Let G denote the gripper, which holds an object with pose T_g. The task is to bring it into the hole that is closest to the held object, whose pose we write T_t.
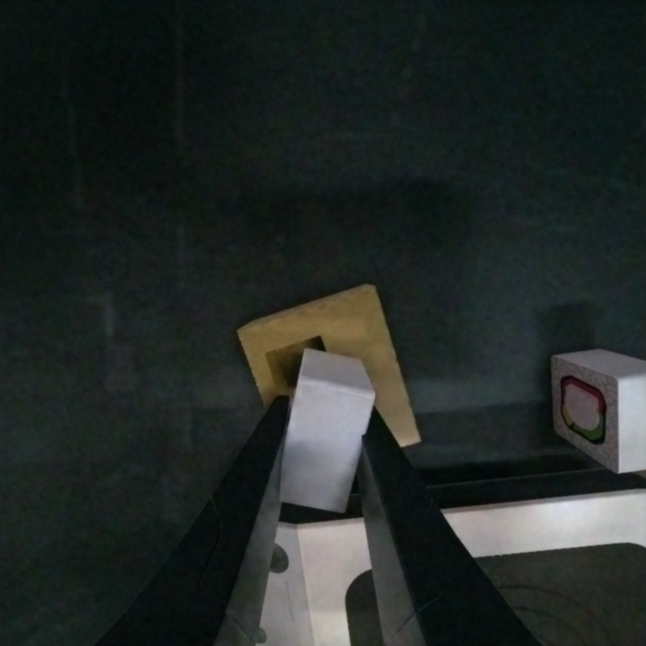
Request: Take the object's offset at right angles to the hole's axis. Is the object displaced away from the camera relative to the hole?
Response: Yes
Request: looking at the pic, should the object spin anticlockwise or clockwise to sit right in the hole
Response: anticlockwise
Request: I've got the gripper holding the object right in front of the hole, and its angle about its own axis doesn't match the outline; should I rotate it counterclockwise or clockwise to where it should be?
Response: Rotate it 30.3° counterclockwise.
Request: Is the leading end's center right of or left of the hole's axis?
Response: right
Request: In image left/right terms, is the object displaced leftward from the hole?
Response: No
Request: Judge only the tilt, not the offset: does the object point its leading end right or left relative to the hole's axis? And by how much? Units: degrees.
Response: 0.6° left
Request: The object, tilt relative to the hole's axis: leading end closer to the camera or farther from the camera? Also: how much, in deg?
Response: 0.7° closer
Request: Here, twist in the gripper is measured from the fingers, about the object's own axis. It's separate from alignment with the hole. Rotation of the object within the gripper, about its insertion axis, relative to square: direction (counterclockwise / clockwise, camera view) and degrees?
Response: clockwise, 11.7°
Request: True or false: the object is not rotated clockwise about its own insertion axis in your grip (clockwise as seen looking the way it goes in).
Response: False
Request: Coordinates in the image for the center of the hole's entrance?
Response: (308, 391)
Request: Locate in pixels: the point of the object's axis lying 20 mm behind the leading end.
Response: (322, 428)
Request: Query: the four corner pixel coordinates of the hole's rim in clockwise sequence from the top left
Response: (263, 353), (321, 334), (352, 428), (296, 445)
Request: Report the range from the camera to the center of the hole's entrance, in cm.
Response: 11.3 cm
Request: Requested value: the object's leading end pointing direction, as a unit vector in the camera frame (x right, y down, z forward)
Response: [-0.01, -0.17, 0.99]
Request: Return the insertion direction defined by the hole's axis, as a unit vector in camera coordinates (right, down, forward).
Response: [0.00, -0.16, 0.99]
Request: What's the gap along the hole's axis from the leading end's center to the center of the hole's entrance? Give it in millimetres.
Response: 1.3 mm
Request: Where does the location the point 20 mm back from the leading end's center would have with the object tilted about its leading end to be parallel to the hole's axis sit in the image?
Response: (321, 427)
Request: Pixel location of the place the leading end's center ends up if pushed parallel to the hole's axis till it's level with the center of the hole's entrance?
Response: (322, 398)
